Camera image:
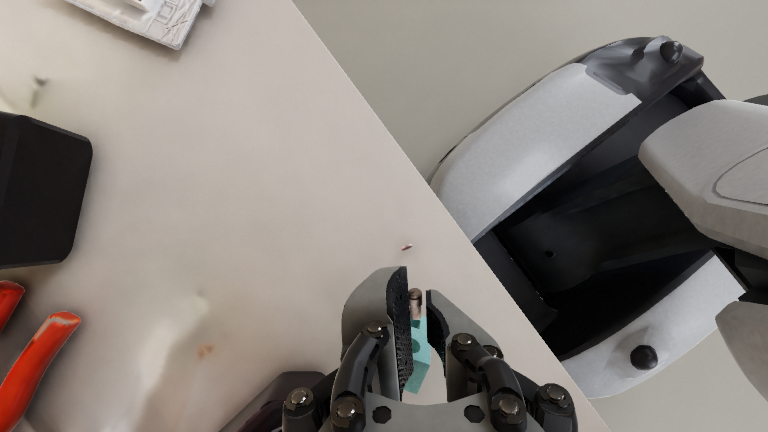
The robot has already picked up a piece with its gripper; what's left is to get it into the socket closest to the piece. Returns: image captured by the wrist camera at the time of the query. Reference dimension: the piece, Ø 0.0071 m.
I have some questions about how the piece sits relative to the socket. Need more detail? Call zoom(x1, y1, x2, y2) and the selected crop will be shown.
zoom(340, 260, 450, 370)
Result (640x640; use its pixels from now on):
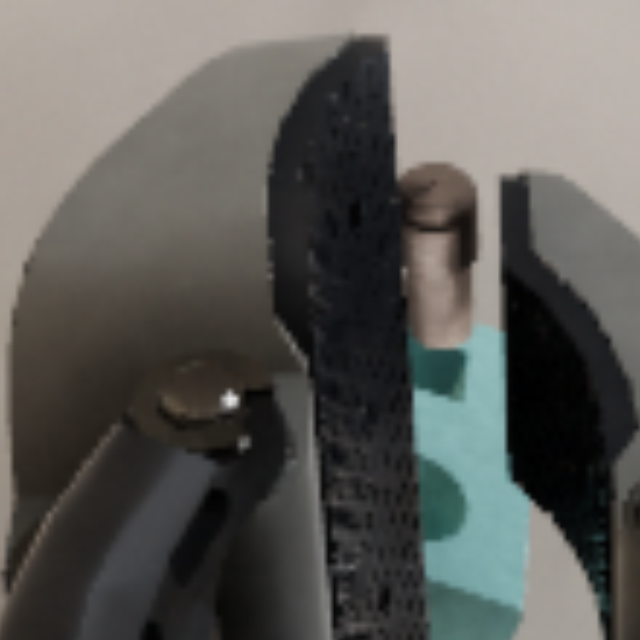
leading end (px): (441, 331)
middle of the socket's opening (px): (412, 494)
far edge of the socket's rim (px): (427, 456)
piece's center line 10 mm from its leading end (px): (437, 241)
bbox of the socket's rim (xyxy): [356, 449, 468, 541]
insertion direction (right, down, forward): [-0.26, 0.87, 0.42]
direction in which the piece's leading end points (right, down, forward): [0.08, 0.90, 0.43]
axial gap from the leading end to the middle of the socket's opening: 20.4 mm
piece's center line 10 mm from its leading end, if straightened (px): (476, 244)
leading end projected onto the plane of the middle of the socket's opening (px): (376, 498)
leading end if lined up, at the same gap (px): (479, 328)
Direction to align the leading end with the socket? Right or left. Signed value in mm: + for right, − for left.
2.9
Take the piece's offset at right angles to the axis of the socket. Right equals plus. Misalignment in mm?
-2.9 mm
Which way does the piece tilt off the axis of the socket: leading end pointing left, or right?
right
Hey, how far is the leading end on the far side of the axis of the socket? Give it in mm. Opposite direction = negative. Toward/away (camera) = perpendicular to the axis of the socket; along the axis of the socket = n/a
-2.5
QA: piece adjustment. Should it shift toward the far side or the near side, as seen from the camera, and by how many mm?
Far side, 2.5 mm
